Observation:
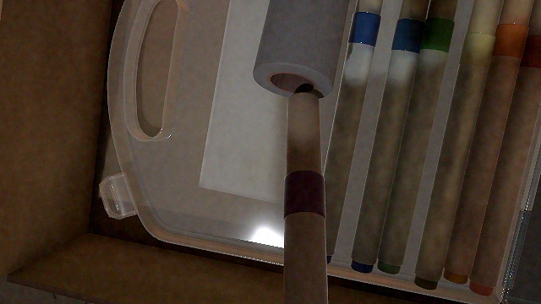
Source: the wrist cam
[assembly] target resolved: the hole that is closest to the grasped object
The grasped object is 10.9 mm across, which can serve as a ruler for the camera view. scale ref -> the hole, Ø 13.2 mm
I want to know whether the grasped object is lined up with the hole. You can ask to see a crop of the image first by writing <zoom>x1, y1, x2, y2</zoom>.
<zoom>200, 40, 420, 260</zoom>
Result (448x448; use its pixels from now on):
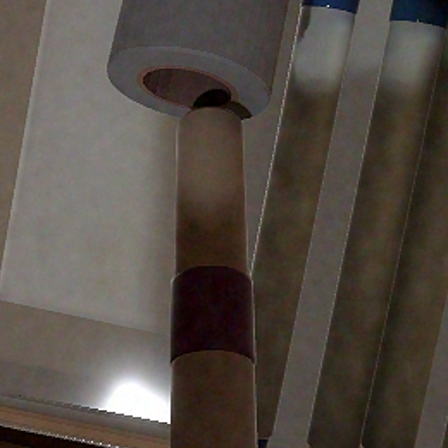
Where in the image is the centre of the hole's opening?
(187, 88)
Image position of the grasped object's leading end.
(209, 123)
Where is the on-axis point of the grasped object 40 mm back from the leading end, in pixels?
(212, 380)
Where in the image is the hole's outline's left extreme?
(142, 79)
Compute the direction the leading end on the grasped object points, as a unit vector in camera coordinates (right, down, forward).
[0.03, -0.87, 0.50]
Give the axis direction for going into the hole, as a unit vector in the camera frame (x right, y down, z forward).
[0.20, -0.95, 0.24]
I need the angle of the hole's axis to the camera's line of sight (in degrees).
67°
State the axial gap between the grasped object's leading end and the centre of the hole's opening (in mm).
4.0 mm
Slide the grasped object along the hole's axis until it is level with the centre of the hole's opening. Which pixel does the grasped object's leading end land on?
(214, 99)
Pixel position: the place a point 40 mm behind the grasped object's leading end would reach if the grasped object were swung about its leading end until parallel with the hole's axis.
(154, 391)
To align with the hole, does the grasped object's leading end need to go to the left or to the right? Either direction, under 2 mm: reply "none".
left
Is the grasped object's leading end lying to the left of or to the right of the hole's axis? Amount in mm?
right, 4.3 mm
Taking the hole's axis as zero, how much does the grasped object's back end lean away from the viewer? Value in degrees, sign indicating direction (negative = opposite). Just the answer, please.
-16
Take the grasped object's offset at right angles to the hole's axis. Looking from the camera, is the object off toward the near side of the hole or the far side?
Far side
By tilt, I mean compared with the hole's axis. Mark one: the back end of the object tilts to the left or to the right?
right
